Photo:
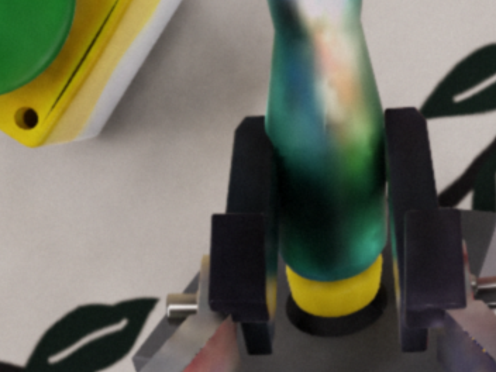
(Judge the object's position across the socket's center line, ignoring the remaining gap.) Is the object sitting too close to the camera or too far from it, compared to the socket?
Too close
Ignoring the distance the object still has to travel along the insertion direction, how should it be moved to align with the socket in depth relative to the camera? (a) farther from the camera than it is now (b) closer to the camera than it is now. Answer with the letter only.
a
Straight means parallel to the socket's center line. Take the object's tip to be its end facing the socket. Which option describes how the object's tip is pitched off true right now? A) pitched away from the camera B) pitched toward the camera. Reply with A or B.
B
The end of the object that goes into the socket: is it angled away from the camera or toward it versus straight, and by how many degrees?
Toward the camera, 3°
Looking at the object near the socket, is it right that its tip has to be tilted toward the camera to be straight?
No
